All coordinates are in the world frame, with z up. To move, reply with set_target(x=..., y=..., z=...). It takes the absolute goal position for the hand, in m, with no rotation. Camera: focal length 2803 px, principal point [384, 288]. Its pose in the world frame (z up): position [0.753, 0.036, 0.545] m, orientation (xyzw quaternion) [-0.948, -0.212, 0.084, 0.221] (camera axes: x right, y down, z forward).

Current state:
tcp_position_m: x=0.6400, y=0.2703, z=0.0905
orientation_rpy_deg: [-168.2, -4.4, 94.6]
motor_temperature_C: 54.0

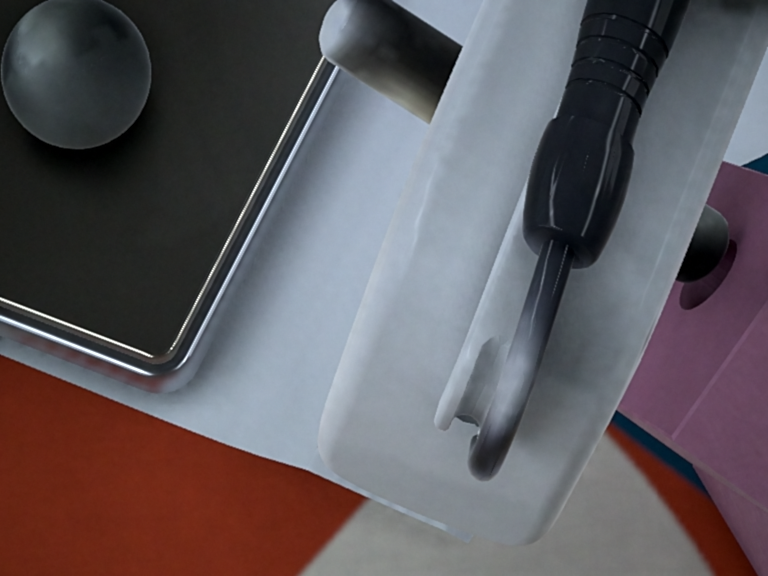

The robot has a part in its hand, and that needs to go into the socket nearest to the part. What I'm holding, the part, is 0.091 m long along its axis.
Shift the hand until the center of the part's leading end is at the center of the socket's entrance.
set_target(x=0.6399, y=0.2675, z=0.0884)

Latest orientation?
[-168.2, -4.4, 94.6]
